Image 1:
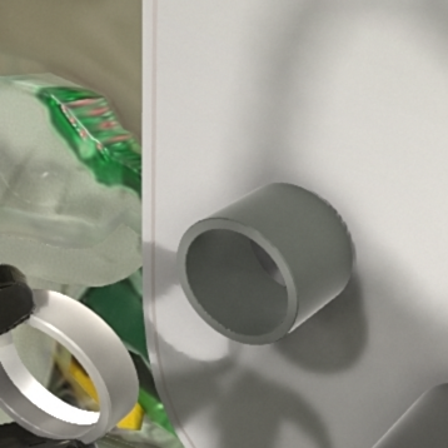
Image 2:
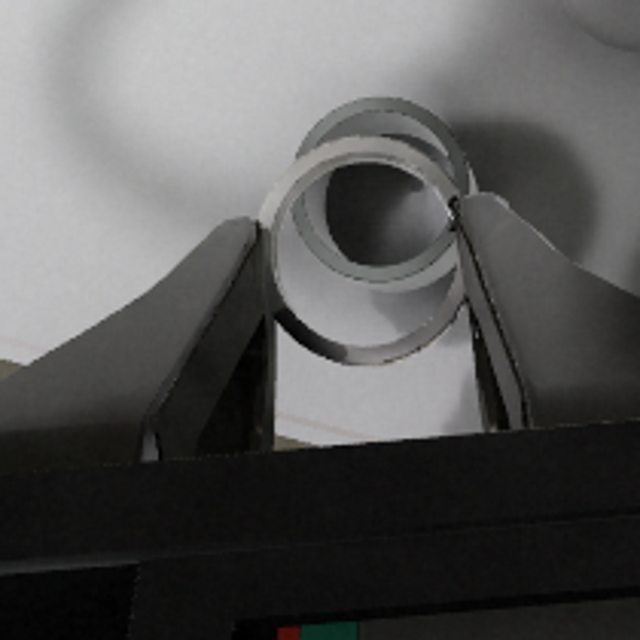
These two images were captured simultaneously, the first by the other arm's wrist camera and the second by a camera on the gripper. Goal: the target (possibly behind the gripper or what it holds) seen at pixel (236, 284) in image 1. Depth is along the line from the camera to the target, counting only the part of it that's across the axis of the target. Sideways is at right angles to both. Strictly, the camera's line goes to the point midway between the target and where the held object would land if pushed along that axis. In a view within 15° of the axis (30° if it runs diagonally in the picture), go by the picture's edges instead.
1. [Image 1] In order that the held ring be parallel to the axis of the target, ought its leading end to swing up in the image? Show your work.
Leading end at [70, 357]
10 mm back along its center line: [29, 387]
If it were straight, that would be at [28, 384]
The difference has a component of 4.0 px down in the image
At about 6.58 px/mm, that's 4.0 / 6.58 = 0.6 mm
Its tail end leans asin(0.6 / 10) = 3° that way, so its leading end points up in the image
So: no
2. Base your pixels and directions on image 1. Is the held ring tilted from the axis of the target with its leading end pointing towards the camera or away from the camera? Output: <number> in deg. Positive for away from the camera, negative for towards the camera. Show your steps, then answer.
Leading end at [70, 357]
10 mm back along its center line: [29, 387]
If it were straight, that would be at [28, 384]
The difference has a component of 1.4 px away from the camera
At about 4.0 px/mm, that's 1.4 / 4.0 = 0.4 mm
Its tail end leans asin(0.4 / 10) = 2° that way, so its leading end points towards the camera
So: -2
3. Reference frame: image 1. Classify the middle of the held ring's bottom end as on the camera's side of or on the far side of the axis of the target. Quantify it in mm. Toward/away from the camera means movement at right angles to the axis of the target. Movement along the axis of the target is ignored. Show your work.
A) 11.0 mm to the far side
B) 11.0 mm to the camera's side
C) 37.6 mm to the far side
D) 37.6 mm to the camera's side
Leading end at [70, 357], target at [236, 284]
Gap along the axis ≈ 32.0 mm
Pushed straight on, it lands at [184, 286]
Its miss has a component of 42.7 px away from the camera
Scale that way ≈ 3.87 px/mm
Offset = 42.7 / 3.87 = 11.0 mm
So: A
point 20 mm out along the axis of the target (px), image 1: [171, 327]
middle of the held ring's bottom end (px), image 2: [367, 253]
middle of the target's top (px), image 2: [378, 187]
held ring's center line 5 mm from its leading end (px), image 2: [365, 250]
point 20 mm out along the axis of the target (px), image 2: [361, 168]
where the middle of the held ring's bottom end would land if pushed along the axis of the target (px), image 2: [394, 273]
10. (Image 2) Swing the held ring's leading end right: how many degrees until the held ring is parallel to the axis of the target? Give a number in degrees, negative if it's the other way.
4
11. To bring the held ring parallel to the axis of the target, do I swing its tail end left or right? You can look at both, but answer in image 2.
left
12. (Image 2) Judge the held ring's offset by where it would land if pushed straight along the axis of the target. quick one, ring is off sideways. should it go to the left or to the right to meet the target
to the left
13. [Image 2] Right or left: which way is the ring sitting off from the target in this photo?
right
